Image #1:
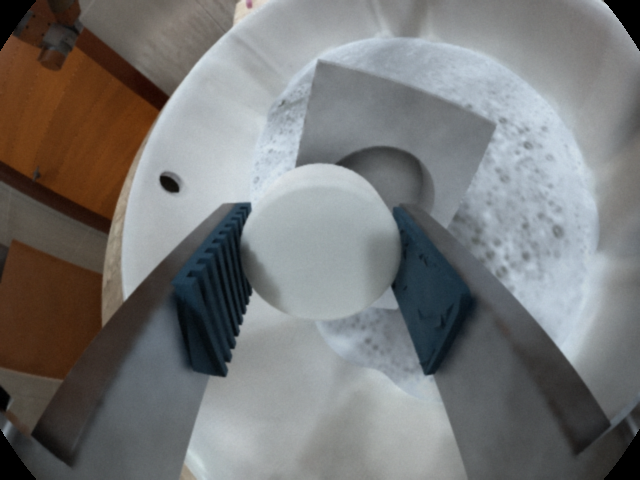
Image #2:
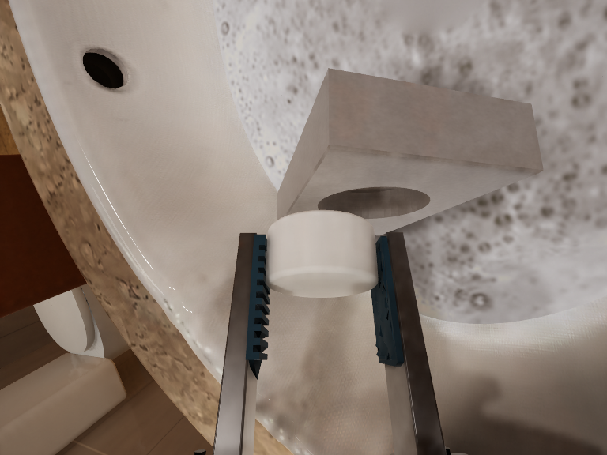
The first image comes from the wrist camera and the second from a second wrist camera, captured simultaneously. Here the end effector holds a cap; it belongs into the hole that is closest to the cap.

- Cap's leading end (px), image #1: [320, 228]
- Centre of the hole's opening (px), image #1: [378, 203]
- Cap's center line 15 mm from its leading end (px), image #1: [320, 251]
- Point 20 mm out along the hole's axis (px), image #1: [390, 239]
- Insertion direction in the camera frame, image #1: [0.00, -0.62, 0.79]
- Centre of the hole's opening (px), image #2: [371, 205]
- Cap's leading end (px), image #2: [320, 233]
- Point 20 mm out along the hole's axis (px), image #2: [373, 257]
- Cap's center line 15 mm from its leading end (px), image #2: [321, 271]
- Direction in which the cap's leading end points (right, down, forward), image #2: [0.01, -0.90, 0.43]
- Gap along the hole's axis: 10.7 mm
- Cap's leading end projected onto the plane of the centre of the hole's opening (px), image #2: [320, 207]
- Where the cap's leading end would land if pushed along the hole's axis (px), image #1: [321, 210]

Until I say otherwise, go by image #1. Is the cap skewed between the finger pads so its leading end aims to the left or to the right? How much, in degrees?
1° right

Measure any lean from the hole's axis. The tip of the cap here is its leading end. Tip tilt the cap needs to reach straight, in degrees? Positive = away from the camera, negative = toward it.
-12°

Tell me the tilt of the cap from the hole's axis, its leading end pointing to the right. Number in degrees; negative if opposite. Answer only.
-3

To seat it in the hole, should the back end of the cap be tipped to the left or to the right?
left

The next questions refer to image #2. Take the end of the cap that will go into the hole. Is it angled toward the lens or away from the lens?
Away from the lens
